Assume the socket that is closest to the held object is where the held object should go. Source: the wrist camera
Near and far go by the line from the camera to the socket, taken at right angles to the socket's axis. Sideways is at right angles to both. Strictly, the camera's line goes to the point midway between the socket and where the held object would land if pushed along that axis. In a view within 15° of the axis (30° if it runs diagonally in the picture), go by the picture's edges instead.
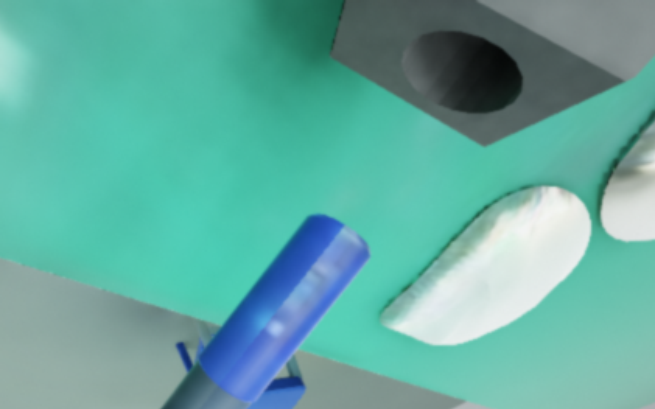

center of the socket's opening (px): [456, 76]
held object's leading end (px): [340, 233]
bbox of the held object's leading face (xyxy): [309, 210, 374, 254]
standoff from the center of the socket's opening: 31.6 mm
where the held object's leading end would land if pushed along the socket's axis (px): [448, 90]
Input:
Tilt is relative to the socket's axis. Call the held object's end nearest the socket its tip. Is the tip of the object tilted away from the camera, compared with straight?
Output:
Yes
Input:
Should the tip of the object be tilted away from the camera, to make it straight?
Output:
No
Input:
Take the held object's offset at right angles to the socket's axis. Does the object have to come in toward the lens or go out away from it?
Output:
in
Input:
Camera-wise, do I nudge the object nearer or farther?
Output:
nearer
